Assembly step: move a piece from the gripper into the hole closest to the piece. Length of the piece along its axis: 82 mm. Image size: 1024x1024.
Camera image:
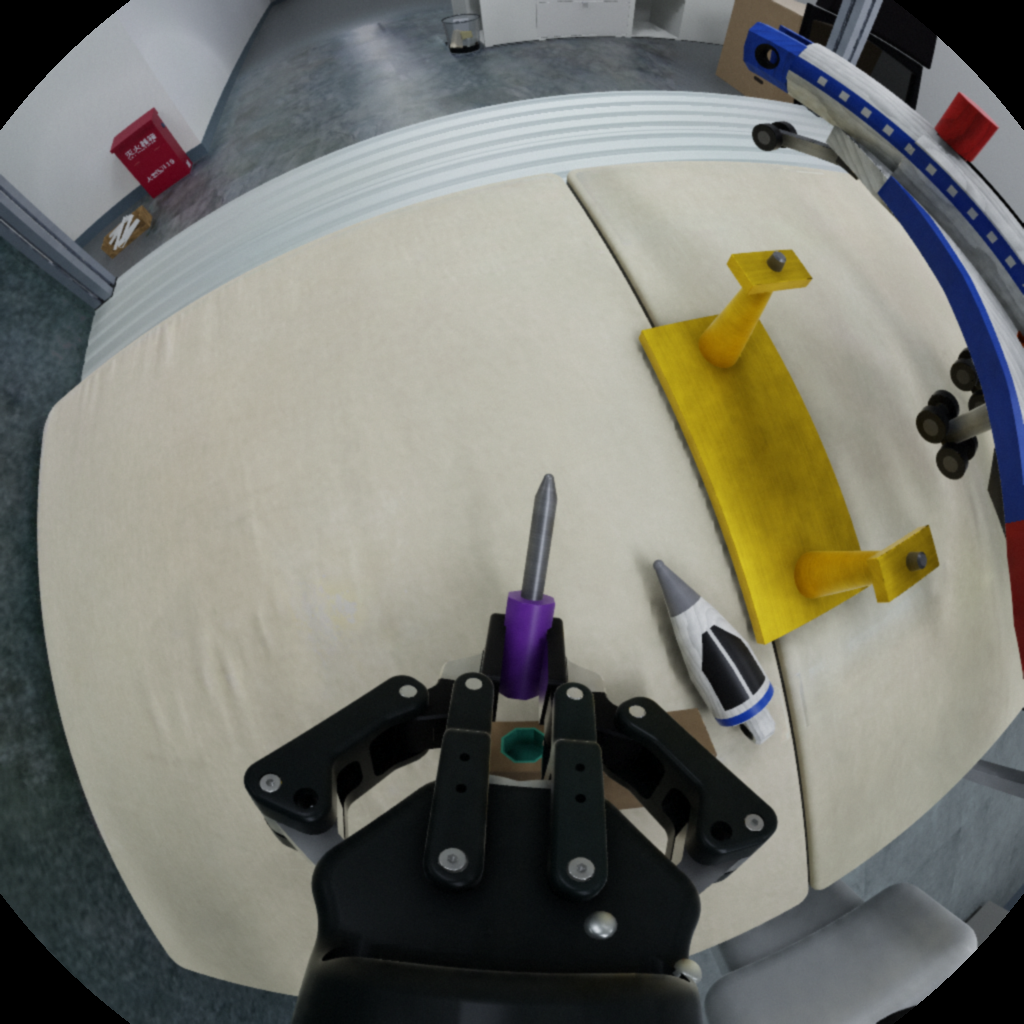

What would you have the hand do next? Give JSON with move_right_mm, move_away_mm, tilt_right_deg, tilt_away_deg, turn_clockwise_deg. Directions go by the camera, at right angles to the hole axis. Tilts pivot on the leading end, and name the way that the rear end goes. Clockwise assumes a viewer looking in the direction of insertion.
{"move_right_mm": 1.9, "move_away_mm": -2.9, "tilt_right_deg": -11, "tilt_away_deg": -14, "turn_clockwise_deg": 0}
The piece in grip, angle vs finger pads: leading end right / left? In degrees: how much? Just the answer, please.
left, 1 degree
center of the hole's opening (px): (525, 744)
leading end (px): (517, 689)
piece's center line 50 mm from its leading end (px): (536, 564)
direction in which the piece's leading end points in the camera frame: [-0.13, 0.99, 0.09]
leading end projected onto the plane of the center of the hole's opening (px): (520, 739)
